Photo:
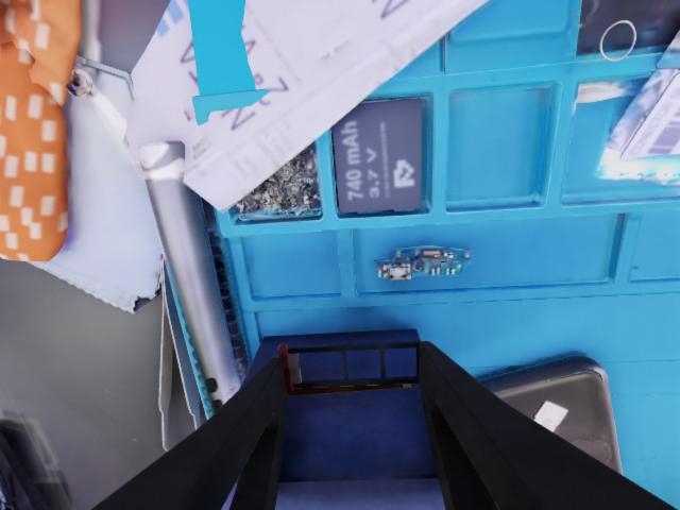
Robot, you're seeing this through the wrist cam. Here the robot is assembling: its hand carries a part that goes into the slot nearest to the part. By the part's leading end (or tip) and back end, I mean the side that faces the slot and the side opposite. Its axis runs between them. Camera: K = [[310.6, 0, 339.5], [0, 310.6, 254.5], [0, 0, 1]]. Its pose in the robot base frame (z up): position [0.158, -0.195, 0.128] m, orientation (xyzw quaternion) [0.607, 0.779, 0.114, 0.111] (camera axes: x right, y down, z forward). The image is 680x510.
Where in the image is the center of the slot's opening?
(342, 390)
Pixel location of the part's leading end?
(352, 389)
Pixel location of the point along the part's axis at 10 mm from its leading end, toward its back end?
(350, 361)
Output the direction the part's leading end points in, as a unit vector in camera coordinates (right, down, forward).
[0.07, 0.95, 0.31]
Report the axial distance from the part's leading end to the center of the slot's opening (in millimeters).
10.7
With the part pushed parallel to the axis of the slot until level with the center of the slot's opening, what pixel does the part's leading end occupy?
(354, 417)
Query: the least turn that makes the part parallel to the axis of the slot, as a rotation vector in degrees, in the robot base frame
[0, 0, 0]
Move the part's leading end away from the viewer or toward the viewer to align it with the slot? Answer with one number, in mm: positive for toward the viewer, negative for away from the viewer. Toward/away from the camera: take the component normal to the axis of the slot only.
-12.1
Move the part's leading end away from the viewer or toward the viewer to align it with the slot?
away
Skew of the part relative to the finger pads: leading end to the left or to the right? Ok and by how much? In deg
0.0°
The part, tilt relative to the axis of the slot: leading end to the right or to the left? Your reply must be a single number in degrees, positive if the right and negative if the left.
-0.2
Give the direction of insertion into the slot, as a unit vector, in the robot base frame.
[0.95, 0.31, 0.00]
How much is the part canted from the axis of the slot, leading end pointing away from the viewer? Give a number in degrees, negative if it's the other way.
-0.2
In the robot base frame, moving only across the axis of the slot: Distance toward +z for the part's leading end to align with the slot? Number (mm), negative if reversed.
-11.8
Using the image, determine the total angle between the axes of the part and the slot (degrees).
0.3
